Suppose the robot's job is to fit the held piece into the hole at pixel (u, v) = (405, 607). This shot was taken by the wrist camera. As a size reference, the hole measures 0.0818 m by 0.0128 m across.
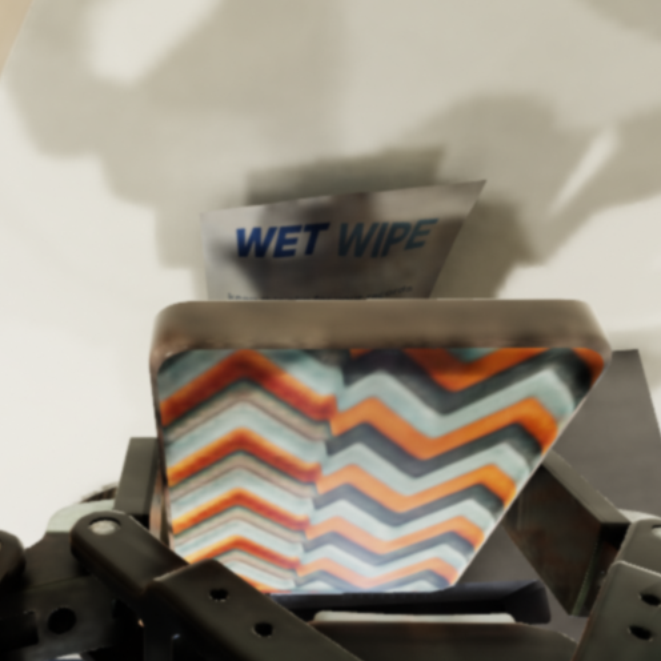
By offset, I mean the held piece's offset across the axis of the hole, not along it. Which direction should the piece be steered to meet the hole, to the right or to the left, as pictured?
It should be steered to the right.
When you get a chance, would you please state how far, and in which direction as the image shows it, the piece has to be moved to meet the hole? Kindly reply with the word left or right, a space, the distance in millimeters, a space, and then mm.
right 27.2 mm
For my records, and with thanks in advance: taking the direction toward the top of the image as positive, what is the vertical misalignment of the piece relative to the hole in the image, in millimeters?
+9.0 mm
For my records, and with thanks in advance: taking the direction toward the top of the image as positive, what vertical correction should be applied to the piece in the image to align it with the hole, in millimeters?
-9.0 mm
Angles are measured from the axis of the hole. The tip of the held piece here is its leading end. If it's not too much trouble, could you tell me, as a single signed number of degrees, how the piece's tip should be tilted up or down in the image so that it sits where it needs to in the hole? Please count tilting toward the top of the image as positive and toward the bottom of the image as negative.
+14.9°
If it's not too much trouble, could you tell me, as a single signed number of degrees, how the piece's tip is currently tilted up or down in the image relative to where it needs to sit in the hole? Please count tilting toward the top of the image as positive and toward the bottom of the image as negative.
-14.9°
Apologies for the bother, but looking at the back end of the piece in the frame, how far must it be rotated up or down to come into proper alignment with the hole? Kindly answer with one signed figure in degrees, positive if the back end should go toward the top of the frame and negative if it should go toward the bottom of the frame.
-14.9°
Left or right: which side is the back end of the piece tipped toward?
Right
